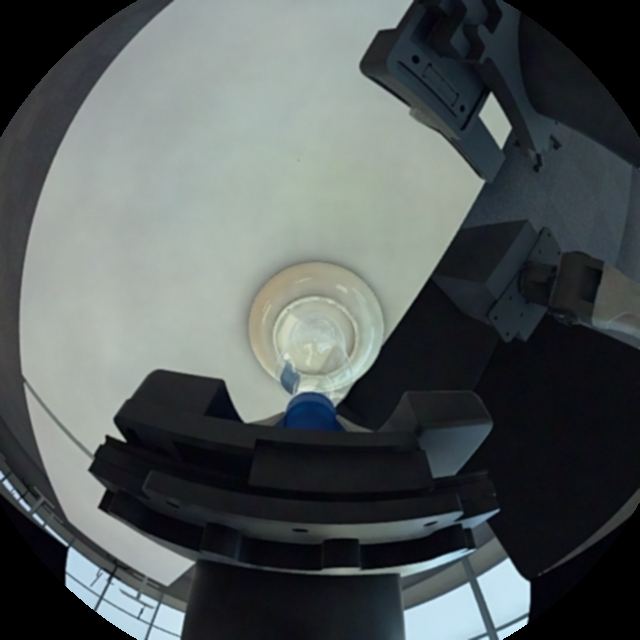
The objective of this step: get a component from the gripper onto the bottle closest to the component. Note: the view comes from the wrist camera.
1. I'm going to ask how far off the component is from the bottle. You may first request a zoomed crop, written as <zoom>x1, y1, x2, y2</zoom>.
<zoom>250, 370, 350, 470</zoom>
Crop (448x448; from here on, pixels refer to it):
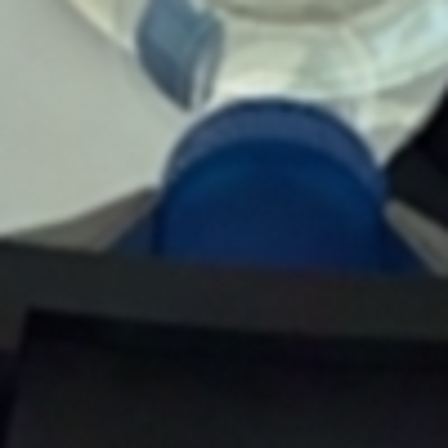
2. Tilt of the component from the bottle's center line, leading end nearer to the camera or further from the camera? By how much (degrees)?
Further, 8°
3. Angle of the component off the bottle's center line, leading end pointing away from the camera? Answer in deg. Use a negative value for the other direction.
8
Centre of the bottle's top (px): (275, 143)
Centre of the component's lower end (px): (272, 196)
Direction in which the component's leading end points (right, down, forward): [0.01, -0.10, 1.00]
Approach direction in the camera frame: [0.01, -0.24, 0.97]
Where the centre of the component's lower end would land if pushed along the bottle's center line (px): (275, 155)
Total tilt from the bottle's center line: 8°
